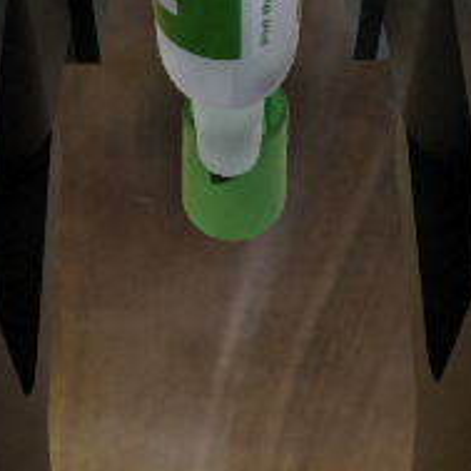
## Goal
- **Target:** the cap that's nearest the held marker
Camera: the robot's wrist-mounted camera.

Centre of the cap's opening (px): (235, 105)
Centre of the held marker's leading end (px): (222, 180)
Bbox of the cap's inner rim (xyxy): [191, 71, 280, 142]
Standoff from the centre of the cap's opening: 2 mm
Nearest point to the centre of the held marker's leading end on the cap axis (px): (235, 96)
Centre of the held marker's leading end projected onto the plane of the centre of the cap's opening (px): (222, 188)
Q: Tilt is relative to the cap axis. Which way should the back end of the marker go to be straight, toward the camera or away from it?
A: Away from the camera, by 3°.
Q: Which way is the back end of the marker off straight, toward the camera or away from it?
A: Toward the camera, by 3°.
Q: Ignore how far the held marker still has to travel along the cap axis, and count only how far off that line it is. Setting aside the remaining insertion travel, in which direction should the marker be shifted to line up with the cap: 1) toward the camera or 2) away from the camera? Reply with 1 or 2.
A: 2
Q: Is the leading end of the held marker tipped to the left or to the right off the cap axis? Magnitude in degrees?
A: Right, 1°
